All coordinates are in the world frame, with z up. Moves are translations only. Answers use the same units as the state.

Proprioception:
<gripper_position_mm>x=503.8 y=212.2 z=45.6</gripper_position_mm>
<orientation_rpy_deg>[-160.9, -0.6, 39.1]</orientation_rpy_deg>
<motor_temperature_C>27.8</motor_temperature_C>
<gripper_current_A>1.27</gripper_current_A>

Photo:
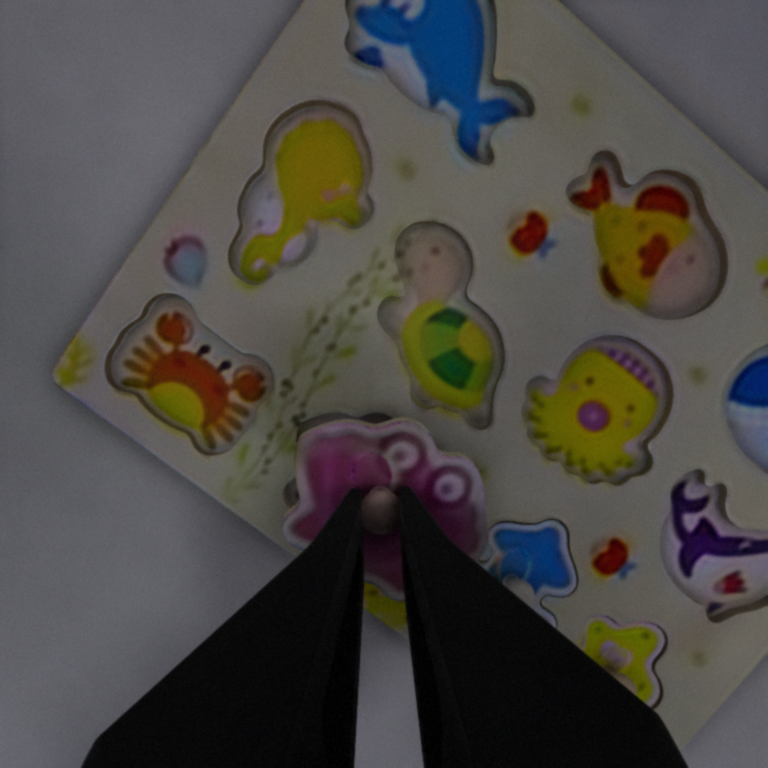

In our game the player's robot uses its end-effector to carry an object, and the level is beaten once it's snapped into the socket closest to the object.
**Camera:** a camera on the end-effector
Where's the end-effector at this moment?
x=503.8 y=212.2 z=45.6
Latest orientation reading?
[-160.9, -0.6, 39.1]
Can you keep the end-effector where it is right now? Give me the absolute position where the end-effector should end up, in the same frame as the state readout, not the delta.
x=503.8 y=212.2 z=45.6
